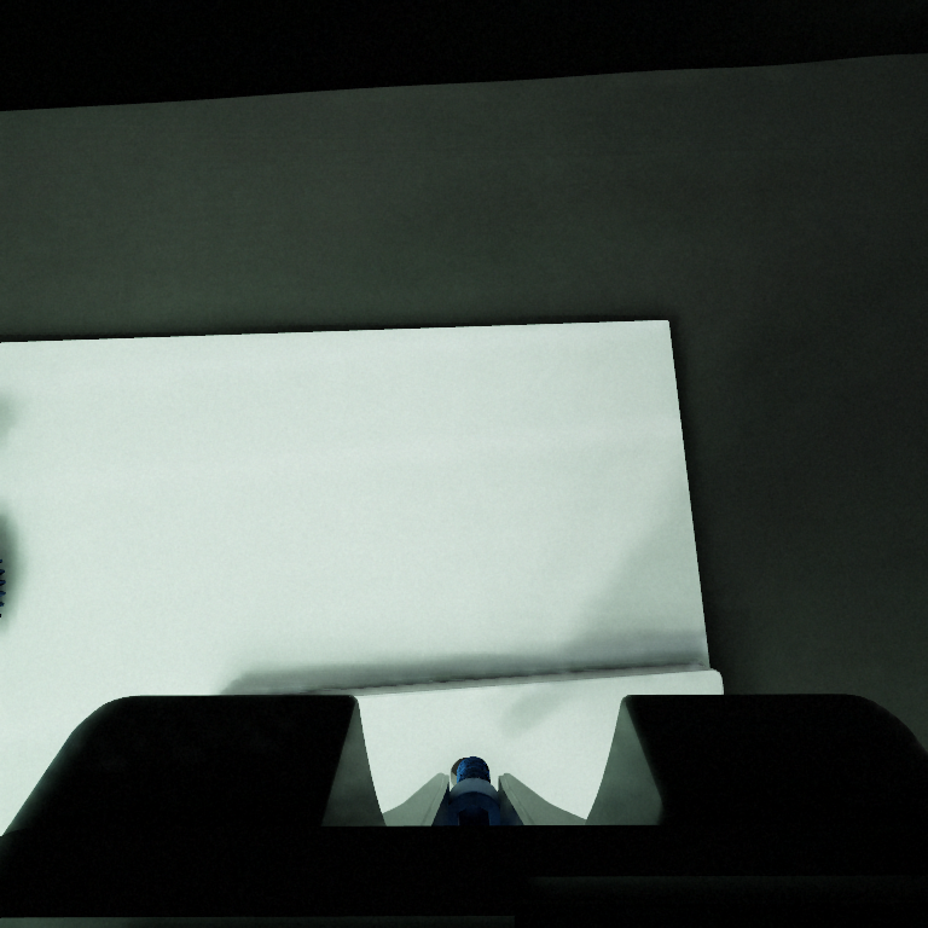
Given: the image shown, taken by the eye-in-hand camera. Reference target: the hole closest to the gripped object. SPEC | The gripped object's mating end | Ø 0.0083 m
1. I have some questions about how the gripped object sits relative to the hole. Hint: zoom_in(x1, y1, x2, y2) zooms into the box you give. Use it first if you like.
zoom_in(400, 700, 540, 840)
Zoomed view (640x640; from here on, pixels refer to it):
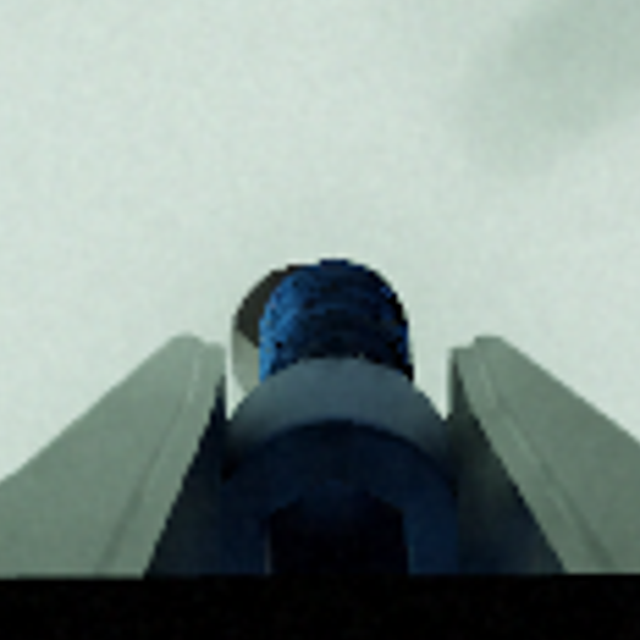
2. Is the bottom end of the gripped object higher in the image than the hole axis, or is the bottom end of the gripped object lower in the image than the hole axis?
higher
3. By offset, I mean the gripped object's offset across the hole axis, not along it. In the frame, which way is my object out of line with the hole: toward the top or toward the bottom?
top
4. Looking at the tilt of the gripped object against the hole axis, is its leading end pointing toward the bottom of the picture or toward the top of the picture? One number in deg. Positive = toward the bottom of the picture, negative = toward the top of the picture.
-5
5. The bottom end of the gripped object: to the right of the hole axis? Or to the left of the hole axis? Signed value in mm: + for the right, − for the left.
1
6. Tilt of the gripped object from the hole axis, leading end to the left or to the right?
right
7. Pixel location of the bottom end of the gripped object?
[334, 331]
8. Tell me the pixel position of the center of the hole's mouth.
[306, 343]
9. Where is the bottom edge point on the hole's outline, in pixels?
[306, 424]
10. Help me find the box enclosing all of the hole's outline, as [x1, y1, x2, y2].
[231, 263, 381, 423]
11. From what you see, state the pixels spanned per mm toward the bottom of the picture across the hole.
17.8
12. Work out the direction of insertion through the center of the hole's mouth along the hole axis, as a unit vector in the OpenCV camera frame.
[-0.06, 0.17, 0.98]
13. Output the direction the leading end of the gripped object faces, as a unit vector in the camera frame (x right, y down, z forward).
[0.02, 0.09, 1.00]
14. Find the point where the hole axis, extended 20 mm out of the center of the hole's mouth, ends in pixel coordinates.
[332, 447]
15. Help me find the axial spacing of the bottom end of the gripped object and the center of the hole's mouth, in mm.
16 mm
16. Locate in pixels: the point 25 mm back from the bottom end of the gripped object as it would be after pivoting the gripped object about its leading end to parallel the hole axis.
[375, 476]
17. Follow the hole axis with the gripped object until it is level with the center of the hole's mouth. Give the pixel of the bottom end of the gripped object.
[314, 260]
